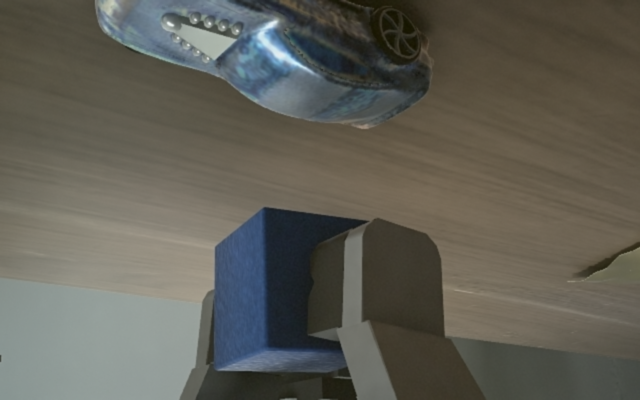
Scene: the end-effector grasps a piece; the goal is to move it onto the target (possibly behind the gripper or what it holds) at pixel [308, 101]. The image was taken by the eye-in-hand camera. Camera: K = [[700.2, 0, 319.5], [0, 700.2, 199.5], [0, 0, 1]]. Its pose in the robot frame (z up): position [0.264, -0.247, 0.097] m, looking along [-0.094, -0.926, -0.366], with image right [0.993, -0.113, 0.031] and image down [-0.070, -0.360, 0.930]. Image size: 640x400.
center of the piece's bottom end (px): [296, 234]
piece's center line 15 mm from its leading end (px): [298, 309]
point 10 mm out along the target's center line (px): [309, 142]
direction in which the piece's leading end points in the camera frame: [-0.05, -0.93, 0.35]
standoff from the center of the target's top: 32.0 mm
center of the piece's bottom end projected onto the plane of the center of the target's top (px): [293, 91]
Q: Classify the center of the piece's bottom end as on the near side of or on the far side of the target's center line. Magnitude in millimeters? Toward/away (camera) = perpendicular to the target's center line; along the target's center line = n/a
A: 4.5 mm to the near side
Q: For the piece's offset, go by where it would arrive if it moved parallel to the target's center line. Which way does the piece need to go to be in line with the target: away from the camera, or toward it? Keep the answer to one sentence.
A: It needs to go away from the camera.
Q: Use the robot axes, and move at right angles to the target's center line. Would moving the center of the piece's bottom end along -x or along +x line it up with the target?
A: +x
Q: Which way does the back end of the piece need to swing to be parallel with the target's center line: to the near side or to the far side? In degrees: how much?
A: 1 degree to the near side
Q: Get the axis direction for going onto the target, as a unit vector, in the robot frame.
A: [0.00, 0.00, -1.00]
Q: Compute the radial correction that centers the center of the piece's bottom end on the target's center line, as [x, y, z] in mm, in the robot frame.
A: [2.6, -4.9, 0.0]
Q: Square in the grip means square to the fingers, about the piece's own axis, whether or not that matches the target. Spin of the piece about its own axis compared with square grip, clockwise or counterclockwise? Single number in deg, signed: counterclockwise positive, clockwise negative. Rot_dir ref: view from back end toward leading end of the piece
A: 10
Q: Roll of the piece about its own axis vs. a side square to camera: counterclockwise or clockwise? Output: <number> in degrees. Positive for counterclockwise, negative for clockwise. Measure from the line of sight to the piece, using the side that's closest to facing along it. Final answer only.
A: -27
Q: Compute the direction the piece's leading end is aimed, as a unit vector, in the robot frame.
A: [-0.01, 0.01, -1.00]
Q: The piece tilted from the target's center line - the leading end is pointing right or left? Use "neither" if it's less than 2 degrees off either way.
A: neither
